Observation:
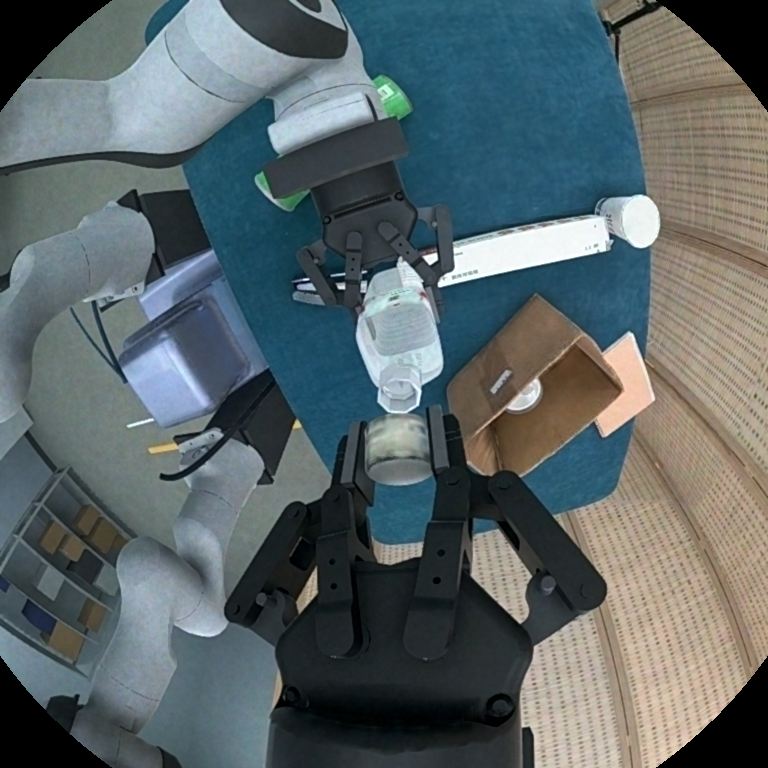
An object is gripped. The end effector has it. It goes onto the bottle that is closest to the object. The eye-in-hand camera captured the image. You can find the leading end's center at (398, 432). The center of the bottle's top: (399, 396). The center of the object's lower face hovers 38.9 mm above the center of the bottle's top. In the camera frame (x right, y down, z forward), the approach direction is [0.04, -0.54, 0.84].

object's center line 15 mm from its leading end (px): (400, 460)
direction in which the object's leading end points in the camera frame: [-0.02, -0.76, 0.65]
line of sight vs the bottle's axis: 35 deg
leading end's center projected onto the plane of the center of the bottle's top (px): (398, 387)
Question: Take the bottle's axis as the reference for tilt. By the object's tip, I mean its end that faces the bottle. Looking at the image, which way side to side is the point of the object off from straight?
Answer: Left
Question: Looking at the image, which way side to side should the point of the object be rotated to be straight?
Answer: Right
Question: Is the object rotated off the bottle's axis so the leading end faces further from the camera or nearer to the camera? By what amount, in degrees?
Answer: 17 deg nearer
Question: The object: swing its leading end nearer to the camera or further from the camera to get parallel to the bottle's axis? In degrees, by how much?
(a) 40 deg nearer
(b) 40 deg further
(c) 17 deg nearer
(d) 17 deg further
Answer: d
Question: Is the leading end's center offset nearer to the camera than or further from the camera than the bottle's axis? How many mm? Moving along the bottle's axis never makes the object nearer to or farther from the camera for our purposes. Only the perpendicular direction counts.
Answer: 6 mm nearer
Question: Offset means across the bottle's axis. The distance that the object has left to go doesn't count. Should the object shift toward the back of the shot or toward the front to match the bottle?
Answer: Toward the back
